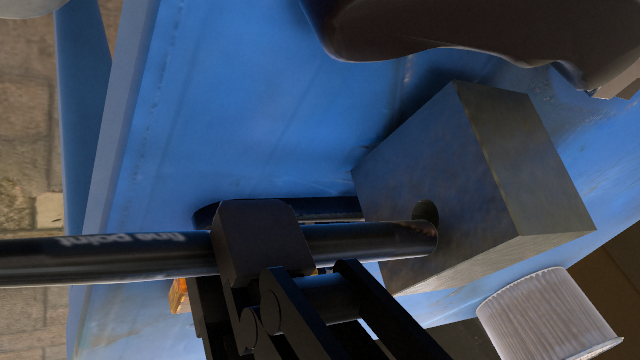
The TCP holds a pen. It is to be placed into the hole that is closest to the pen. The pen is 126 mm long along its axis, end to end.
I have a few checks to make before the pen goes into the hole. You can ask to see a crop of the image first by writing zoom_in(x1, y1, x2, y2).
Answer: zoom_in(350, 150, 510, 310)
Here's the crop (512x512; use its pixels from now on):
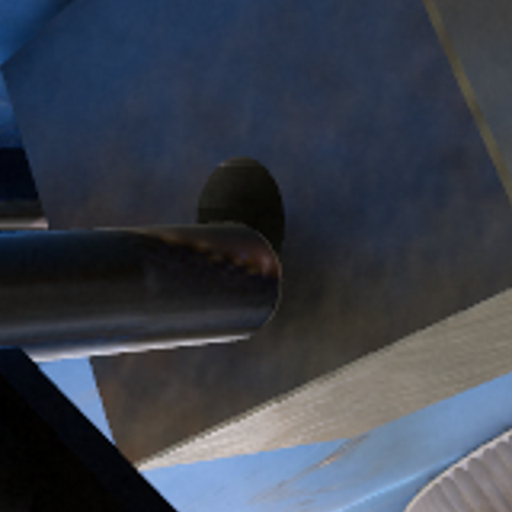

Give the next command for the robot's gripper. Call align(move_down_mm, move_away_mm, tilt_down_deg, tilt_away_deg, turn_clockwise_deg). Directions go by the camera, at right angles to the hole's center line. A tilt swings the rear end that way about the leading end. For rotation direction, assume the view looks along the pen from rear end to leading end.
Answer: align(-5.9, 2.9, 1, 0, 0)
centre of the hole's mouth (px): [238, 219]
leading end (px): [248, 280]
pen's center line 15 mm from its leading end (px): [129, 286]
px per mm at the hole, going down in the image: 10.2
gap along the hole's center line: 2.4 mm
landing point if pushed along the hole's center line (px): [265, 278]
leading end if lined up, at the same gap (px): [221, 219]
